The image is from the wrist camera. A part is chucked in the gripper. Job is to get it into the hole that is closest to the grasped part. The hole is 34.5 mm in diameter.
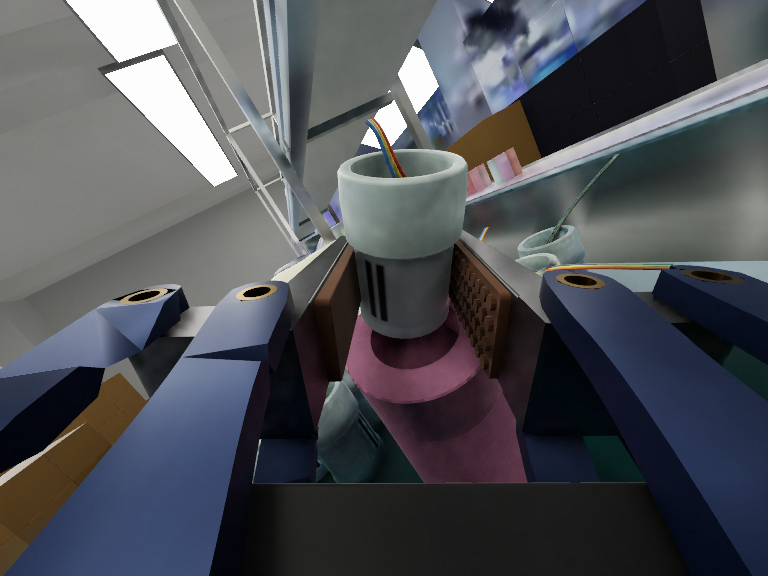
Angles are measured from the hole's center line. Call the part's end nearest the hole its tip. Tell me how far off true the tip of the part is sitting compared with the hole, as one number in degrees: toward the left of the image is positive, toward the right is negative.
15°

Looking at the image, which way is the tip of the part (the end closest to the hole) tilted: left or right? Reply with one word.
left

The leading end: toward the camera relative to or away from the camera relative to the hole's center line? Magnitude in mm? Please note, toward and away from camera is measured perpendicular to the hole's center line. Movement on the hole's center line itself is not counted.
away, 8 mm

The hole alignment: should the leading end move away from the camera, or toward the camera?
toward
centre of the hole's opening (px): [413, 329]
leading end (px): [404, 306]
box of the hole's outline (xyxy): [370, 297, 459, 369]
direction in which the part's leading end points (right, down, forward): [0.06, 0.79, 0.61]
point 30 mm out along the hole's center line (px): [388, 266]
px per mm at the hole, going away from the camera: 1.9
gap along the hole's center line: 5 mm
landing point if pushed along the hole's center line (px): [407, 316]
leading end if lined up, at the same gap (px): [409, 319]
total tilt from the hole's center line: 15 degrees
